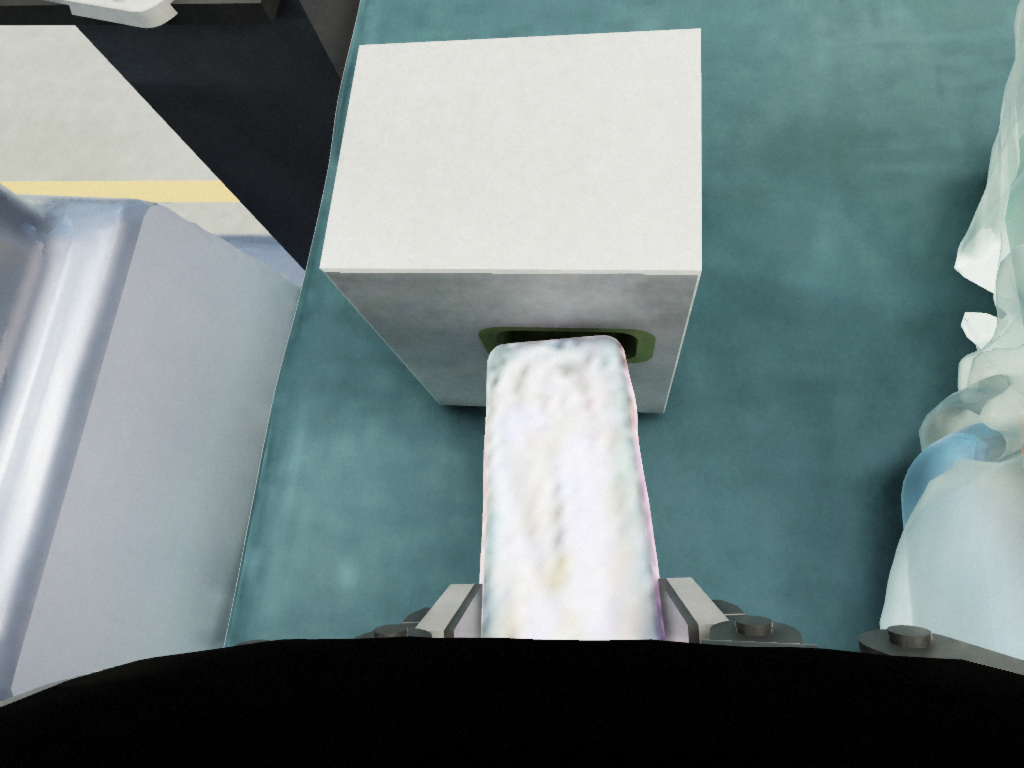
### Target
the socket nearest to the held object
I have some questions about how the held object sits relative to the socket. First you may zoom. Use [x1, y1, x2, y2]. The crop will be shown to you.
[250, 220, 750, 720]
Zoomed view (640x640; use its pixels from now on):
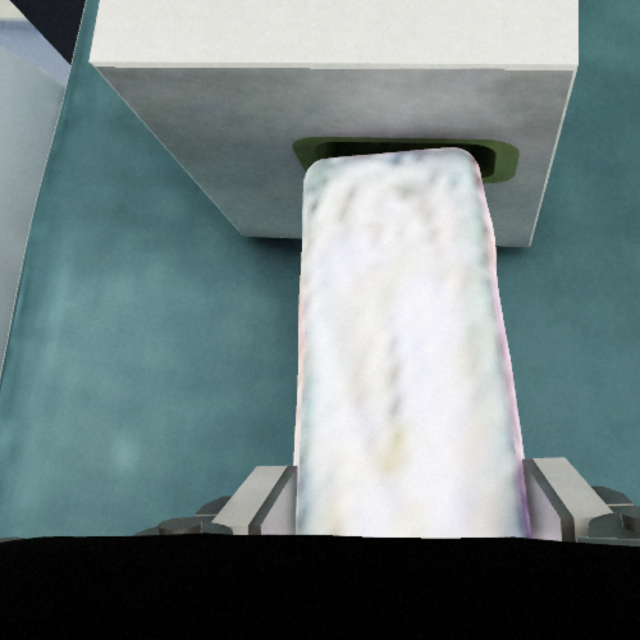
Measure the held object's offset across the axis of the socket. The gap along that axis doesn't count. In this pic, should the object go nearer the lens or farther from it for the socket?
Farther
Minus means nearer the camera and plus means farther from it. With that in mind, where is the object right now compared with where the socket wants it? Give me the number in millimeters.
-5 mm
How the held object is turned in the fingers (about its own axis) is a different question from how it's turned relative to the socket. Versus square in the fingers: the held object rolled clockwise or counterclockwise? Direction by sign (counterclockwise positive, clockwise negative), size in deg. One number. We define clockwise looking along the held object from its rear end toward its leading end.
1
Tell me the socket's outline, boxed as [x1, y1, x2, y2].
[310, 140, 497, 180]
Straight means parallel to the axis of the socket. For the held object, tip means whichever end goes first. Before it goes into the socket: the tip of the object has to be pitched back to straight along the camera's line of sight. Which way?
Toward the lens
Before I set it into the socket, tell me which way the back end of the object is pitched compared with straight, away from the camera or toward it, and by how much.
Toward the camera by 17°
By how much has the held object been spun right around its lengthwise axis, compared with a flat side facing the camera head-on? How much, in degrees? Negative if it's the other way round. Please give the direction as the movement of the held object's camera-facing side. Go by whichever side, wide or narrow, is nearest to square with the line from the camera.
-2
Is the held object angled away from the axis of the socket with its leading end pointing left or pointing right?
left
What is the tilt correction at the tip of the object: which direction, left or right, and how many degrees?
Right, 6°
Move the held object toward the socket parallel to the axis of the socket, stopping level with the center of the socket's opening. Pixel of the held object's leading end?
(393, 151)
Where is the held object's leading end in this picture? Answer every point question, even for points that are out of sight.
(392, 171)
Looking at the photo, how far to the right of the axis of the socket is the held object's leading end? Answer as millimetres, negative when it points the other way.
-3
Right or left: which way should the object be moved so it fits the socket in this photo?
right
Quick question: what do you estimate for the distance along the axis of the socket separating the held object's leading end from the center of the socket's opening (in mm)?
5 mm
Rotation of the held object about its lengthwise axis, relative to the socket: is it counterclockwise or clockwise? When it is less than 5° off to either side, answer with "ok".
ok
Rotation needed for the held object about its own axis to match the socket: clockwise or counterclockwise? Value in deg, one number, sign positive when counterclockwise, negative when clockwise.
1
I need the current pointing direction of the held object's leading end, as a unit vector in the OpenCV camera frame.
[-0.01, -0.82, 0.57]
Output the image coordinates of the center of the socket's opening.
(405, 161)
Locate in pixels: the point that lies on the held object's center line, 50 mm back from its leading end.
(406, 401)
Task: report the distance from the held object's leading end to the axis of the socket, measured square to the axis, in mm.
6 mm
